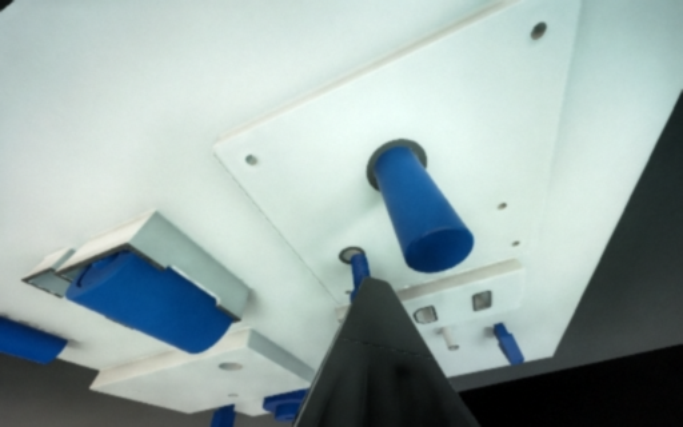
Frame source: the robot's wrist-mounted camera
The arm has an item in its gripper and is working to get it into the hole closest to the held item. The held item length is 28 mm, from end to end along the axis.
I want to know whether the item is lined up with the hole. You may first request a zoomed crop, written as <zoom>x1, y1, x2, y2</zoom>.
<zoom>290, 200, 430, 340</zoom>
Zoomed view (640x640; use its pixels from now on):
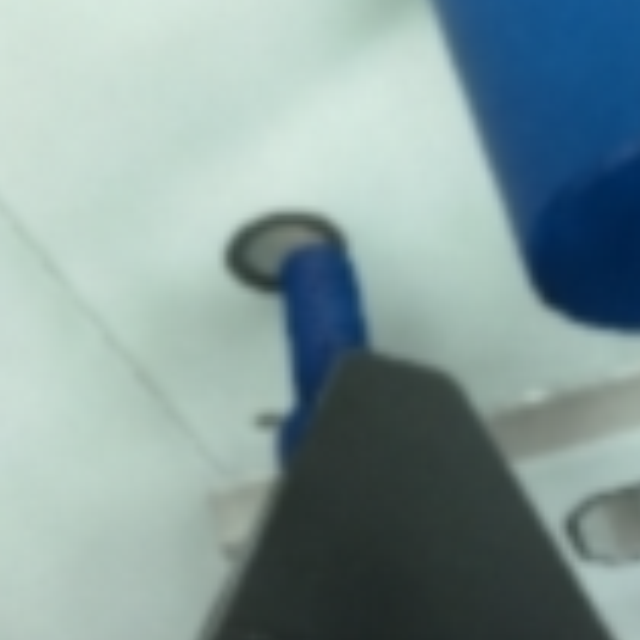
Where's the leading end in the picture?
(316, 269)
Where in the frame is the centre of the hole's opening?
(286, 254)
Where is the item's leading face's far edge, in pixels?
(320, 294)
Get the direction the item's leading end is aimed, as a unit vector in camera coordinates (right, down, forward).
[-0.06, -0.58, 0.81]
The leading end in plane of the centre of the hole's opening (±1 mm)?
Yes
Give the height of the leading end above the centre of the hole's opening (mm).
0.7 mm
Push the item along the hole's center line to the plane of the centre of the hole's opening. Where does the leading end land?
(316, 264)
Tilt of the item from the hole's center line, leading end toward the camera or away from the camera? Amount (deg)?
Away, 3.3°
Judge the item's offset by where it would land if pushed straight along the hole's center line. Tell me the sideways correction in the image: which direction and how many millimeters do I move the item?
Left, 3.0 mm
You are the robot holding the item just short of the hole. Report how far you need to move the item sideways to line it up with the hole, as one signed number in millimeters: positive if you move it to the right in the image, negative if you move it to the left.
-3.0 mm
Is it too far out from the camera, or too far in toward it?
Too far out from the camera, 2.3 mm.
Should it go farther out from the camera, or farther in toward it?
Farther in toward the camera, 2.3 mm.
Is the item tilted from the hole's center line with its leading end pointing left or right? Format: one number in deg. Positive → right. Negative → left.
0.0
